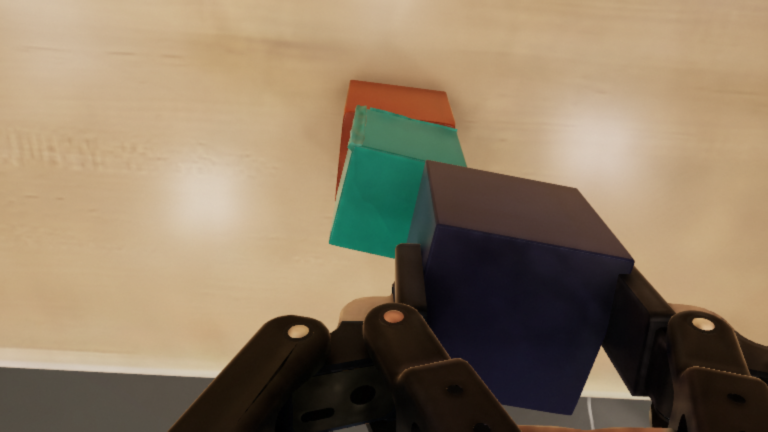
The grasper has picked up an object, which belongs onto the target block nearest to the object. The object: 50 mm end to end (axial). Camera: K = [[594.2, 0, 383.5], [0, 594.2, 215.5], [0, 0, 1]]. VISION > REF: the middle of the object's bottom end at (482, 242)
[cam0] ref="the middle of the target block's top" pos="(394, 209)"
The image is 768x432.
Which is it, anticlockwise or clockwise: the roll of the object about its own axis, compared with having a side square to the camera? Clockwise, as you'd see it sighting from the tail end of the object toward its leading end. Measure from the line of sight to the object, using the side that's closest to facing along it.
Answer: Clockwise
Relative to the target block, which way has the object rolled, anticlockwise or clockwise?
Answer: Anticlockwise
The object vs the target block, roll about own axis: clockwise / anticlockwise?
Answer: Anticlockwise
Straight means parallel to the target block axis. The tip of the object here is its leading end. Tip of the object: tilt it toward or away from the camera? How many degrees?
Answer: Toward, 5°
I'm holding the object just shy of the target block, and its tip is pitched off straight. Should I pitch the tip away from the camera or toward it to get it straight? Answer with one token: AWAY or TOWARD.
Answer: TOWARD
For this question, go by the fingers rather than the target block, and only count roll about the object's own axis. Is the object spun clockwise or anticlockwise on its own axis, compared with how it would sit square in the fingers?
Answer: Clockwise
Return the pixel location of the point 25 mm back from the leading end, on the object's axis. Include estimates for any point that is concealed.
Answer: (493, 279)
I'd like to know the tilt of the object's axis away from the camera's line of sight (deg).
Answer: 27
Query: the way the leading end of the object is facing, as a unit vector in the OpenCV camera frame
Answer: [0.02, -0.40, 0.92]
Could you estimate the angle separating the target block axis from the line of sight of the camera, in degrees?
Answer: 27
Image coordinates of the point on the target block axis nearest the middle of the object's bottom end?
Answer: (395, 253)
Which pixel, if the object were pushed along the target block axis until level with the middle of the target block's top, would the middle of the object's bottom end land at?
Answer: (470, 198)
